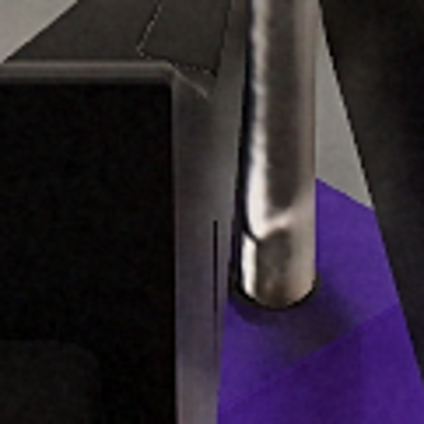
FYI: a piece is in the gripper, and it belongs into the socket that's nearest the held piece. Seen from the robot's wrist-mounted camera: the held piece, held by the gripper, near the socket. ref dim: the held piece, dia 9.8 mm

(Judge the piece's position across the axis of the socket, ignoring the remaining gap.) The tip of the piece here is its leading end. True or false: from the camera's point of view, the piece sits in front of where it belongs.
True
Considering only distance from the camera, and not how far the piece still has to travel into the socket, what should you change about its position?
Move it farther from the camera
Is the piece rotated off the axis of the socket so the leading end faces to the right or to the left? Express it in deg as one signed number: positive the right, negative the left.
-1.3
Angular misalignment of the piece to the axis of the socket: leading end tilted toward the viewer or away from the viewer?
Away
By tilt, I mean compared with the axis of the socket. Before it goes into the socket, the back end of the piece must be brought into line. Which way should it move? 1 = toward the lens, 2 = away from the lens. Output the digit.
2
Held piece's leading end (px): x=274, y=291
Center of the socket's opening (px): x=272, y=278
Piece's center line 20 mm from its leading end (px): x=275, y=142
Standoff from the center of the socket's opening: 2.4 mm
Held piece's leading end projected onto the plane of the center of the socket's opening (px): x=274, y=309
